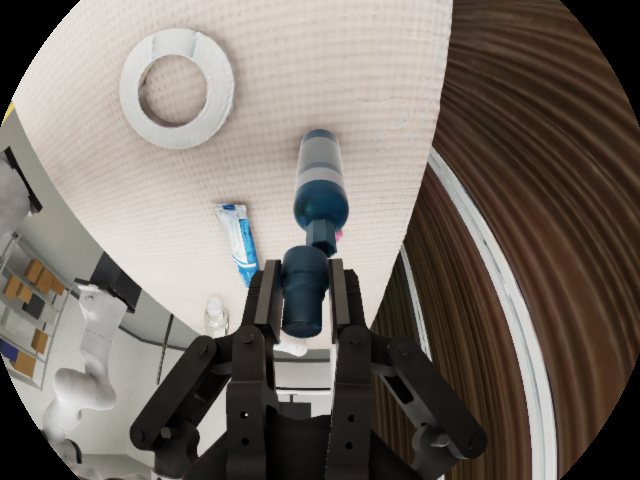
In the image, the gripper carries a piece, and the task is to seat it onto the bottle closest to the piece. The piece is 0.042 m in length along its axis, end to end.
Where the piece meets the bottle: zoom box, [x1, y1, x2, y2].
[200, 190, 390, 380]
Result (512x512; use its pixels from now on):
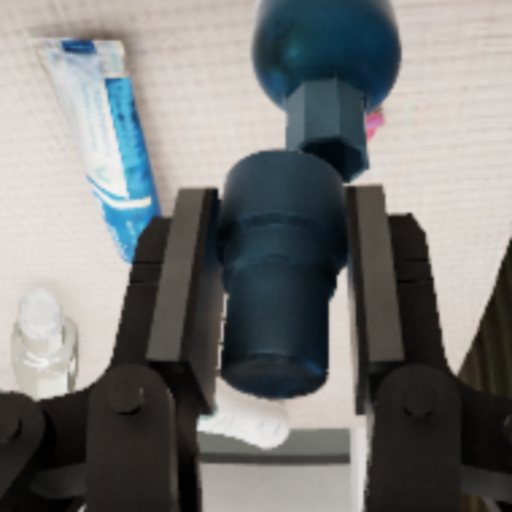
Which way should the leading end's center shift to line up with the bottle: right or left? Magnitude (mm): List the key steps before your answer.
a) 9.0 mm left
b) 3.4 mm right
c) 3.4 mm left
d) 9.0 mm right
Leading end at (285, 190), bottle at (328, 162)
Gap along the axis ≈ 11.7 mm
Pushed straight on, it lands at (286, 144)
Its miss has a component of 41.7 px left
Scale that way ≈ 4.64 px/mm
Offset = 41.7 / 4.64 = 9.0 mm
So: d
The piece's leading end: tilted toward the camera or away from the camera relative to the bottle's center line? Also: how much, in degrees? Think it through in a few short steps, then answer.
If it were straight, the piece would be seen about 55° from end-on
It's seen about 48° from end-on
Its tail end leans 55 - 48 = 7° toward the camera, so its leading end points away from the camera
So: Away, 7 degrees
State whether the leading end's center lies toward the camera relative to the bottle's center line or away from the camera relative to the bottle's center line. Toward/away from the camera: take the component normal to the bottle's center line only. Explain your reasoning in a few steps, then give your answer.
Leading end at (285, 190), bottle at (328, 162)
Gap along the axis ≈ 11.7 mm
Pushed straight on, it lands at (286, 144)
Its miss has a component of 17.7 px toward the camera
Scale that way ≈ 2.88 px/mm
Offset = 17.7 / 2.88 = 6.1 mm
So: Toward
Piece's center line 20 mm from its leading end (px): (283, 272)
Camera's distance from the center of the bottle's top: 13.8 cm
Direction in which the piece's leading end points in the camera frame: [-0.02, -0.68, 0.74]
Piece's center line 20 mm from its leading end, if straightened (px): (283, 279)
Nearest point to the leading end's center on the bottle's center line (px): (329, 207)
